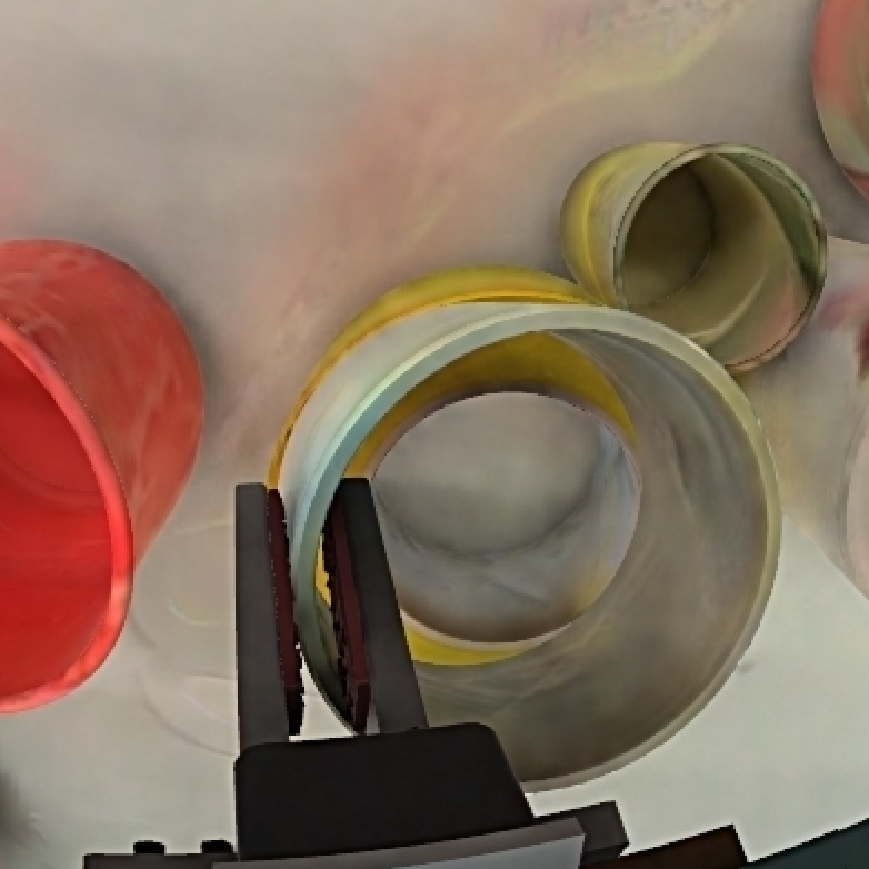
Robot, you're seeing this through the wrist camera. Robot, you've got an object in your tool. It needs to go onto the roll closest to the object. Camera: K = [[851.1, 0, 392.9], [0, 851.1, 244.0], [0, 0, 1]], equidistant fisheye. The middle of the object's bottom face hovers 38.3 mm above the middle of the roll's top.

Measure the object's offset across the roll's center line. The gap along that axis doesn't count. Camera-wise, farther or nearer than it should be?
Nearer
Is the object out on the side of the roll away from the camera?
No
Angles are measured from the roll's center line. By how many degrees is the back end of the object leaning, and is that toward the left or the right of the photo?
13°, toward the right.
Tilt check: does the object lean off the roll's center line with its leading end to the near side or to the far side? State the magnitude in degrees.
8° to the far side
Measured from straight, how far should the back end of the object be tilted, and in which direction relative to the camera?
8°, away from the camera
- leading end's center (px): (478, 500)
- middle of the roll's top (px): (505, 526)
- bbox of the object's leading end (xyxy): [277, 302, 656, 679]
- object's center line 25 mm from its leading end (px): (511, 528)
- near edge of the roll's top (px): (451, 298)
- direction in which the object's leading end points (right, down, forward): [-0.17, 0.06, 0.98]
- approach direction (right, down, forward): [0.01, -0.13, 0.99]
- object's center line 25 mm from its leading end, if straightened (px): (488, 551)
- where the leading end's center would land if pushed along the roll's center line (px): (466, 442)
